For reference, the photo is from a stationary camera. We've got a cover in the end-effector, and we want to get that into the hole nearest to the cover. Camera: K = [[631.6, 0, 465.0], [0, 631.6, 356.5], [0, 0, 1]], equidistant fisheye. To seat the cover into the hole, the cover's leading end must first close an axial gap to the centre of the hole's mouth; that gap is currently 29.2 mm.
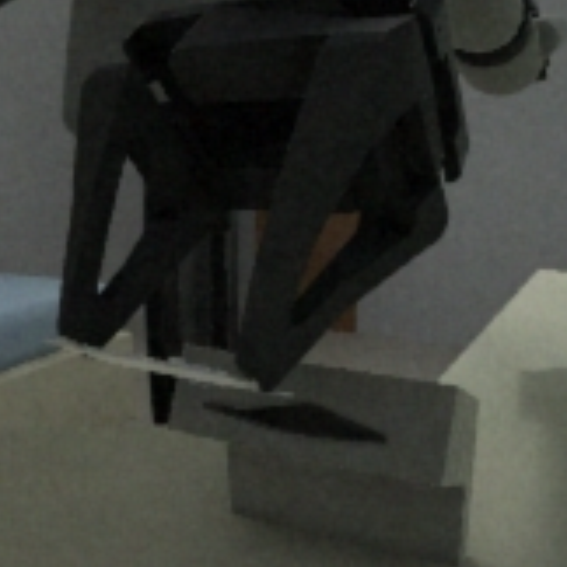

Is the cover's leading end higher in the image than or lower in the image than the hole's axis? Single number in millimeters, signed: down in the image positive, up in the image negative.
-4.6
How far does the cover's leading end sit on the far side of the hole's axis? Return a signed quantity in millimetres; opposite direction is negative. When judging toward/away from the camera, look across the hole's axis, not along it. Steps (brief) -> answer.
Leading end at (207, 377), hole at (289, 415)
Gap along the axis ≈ 29.2 mm
Pushed straight in, it lands at (259, 392)
Its miss has a component of 34.1 px away from the camera
Scale that way ≈ 2.86 px/mm
Offset = 34.1 / 2.86 = 11.9 mm
So: 11.9
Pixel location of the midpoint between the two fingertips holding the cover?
(152, 363)
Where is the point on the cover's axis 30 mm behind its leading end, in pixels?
(138, 356)
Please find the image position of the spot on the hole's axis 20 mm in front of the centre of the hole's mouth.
(256, 408)
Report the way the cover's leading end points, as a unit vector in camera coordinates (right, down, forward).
[0.17, 0.19, 0.97]
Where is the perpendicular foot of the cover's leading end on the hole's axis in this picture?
(239, 404)
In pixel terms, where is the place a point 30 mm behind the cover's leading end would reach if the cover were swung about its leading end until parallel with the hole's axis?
(138, 357)
